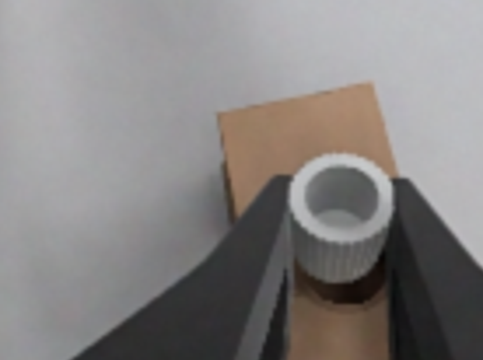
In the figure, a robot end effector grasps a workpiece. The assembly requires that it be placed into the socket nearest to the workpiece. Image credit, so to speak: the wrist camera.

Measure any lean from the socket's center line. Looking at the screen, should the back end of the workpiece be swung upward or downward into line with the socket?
downward
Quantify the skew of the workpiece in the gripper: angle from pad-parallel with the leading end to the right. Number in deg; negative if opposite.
-3
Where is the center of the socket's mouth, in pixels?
(346, 259)
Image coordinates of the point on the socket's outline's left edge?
(299, 259)
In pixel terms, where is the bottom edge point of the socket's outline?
(346, 305)
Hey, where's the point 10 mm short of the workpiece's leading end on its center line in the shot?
(339, 216)
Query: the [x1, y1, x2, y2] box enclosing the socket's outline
[300, 215, 392, 304]
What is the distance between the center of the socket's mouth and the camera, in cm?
13.3 cm
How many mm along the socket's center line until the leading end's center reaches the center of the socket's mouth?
Can't tell exactly when looking along the axis: probably 2 to 16 mm. A look from the side would help.
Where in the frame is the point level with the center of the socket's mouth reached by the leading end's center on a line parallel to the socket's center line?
(334, 256)
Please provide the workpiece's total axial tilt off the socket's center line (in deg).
18
